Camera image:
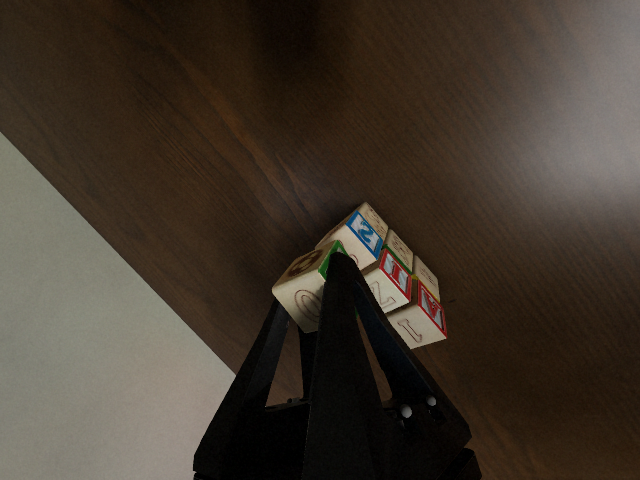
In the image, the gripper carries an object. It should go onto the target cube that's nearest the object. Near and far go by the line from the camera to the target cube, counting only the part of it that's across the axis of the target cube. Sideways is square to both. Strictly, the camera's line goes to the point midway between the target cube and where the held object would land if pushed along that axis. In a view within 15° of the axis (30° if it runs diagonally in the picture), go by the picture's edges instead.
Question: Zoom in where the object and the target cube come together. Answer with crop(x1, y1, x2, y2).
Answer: crop(290, 210, 410, 330)
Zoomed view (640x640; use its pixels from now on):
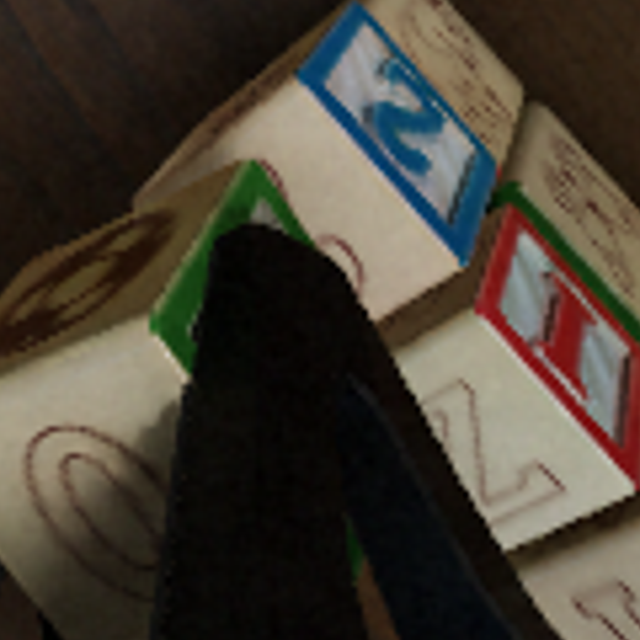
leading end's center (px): (215, 318)
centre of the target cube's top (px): (286, 239)
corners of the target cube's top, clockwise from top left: (124, 212), (297, 75), (466, 268), (277, 383)
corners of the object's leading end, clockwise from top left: (33, 256), (253, 148), (411, 383), (183, 460)
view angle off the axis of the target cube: 33 degrees
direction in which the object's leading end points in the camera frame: [0.34, -0.45, 0.83]
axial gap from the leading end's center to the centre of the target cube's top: 18.7 mm
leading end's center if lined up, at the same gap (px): (236, 321)
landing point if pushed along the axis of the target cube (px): (267, 237)

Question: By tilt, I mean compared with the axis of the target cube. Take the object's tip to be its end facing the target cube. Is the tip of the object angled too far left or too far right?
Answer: Too far left

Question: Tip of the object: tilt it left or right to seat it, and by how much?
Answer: Right by 3°

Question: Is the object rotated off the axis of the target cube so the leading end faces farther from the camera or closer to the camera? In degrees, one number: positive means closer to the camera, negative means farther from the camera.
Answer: 2

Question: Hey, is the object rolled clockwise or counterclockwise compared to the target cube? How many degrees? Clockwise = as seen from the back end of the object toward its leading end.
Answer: 10 degrees clockwise

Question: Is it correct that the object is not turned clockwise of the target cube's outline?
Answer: No

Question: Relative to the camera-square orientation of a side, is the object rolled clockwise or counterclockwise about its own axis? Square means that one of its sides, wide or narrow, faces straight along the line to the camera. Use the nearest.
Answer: clockwise
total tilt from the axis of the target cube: 3 degrees
